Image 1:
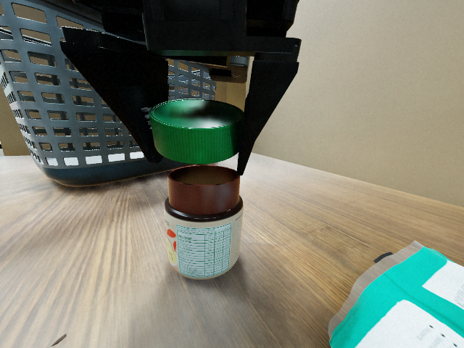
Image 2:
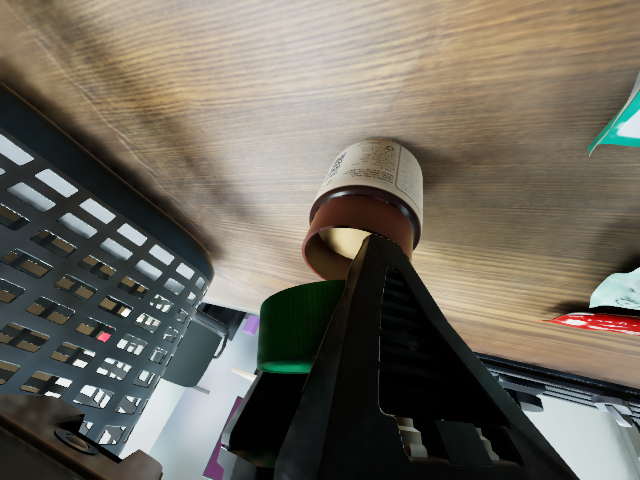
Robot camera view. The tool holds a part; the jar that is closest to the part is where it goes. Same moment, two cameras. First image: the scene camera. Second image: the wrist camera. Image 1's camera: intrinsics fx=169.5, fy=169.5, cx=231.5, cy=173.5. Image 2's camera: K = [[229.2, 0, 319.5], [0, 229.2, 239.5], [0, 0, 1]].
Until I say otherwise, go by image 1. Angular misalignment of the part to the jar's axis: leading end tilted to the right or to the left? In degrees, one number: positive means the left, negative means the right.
-1

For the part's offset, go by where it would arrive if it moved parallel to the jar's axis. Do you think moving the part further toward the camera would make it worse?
No

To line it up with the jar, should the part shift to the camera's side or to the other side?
the camera's side

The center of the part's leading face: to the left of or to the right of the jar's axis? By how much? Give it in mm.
Left, 4 mm

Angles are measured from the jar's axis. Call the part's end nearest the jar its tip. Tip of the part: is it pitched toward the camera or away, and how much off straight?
Away, 21°

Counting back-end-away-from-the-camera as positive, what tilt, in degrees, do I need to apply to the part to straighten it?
21 degrees
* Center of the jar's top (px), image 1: (205, 173)
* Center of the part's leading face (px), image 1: (200, 140)
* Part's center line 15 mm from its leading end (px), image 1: (199, 122)
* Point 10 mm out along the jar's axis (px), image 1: (205, 161)
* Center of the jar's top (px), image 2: (352, 264)
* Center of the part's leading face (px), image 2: (332, 309)
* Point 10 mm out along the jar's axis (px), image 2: (348, 279)
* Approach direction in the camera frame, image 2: [0.29, -0.74, 0.61]
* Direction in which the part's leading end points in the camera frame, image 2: [-0.06, -0.82, 0.57]
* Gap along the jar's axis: 26 mm
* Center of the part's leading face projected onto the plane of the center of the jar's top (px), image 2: (344, 265)
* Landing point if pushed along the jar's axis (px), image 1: (200, 172)
